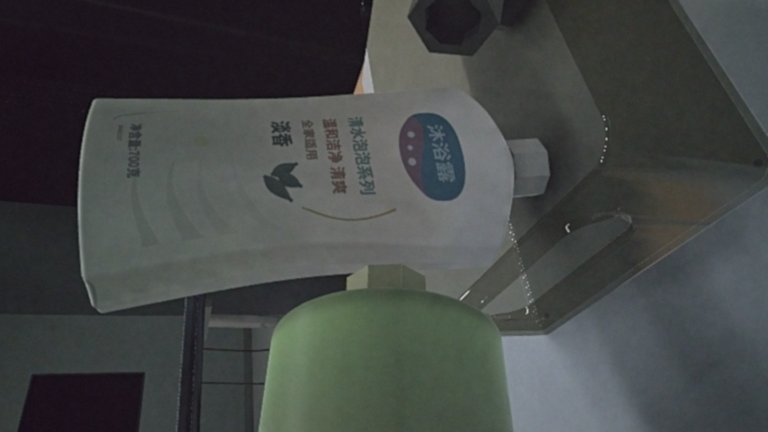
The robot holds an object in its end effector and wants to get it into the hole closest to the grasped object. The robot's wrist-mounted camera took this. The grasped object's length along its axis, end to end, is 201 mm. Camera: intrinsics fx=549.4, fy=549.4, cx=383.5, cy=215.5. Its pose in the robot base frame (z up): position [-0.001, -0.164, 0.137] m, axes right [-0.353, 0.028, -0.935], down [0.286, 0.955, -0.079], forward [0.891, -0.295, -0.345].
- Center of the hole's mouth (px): (452, 21)
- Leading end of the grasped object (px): (386, 284)
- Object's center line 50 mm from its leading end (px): (386, 421)
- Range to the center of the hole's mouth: 31.4 cm
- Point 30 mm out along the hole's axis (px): (443, 55)
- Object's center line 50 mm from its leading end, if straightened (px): (353, 418)
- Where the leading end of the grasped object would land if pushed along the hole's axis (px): (450, 33)

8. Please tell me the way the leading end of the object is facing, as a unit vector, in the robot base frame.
[0.31, -0.94, -0.15]

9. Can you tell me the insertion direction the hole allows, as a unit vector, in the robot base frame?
[0.22, -0.91, -0.34]

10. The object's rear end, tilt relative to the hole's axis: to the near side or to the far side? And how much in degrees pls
Near side, 2 deg

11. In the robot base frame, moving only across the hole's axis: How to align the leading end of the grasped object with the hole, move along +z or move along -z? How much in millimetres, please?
+z, 2 mm

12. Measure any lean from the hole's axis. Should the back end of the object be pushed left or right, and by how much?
Left, 12°

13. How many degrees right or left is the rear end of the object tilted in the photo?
12° right.

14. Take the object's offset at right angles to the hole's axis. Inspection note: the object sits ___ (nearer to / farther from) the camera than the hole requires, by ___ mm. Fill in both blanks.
Farther from, 8 mm

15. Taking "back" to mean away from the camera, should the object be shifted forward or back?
forward

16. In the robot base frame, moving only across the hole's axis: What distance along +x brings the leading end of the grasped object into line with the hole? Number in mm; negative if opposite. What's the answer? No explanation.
-7
